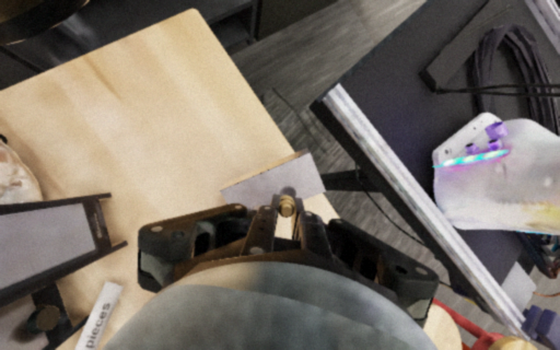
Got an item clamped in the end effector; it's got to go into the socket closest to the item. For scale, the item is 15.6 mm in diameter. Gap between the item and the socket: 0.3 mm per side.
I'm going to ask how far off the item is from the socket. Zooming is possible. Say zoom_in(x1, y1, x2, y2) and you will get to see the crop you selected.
zoom_in(230, 140, 340, 250)
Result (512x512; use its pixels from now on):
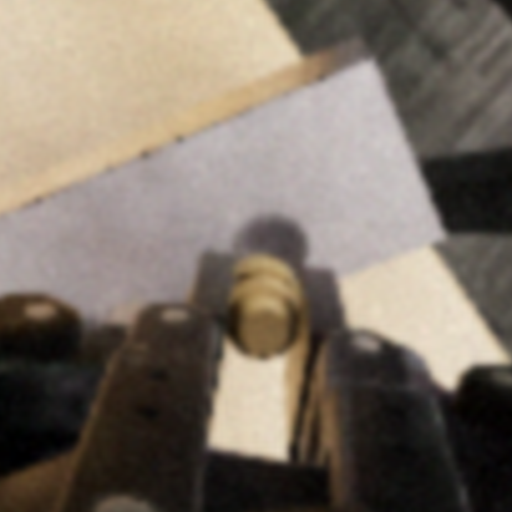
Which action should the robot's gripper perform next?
Tilt the item's back end 12° to the far side, pivoting on its leading end. Move the item 2 mm right. Then guide it straight in.
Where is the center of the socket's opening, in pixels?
[270, 248]
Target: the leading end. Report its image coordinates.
[259, 294]
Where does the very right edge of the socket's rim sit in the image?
[309, 247]
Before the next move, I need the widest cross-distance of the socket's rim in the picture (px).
75 px
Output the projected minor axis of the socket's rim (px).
70 px
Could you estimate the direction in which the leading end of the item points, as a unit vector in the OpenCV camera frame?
[0.00, -0.12, 0.99]
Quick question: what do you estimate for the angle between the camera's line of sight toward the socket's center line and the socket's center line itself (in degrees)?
24°
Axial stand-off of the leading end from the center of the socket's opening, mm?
Hard to tell from this far: about 5 to 25 mm. A closer look would settle it.
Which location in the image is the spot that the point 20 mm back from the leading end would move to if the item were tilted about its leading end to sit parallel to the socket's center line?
[259, 347]
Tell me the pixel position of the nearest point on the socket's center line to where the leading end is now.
[272, 292]
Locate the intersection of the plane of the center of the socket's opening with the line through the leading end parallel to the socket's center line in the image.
[258, 250]
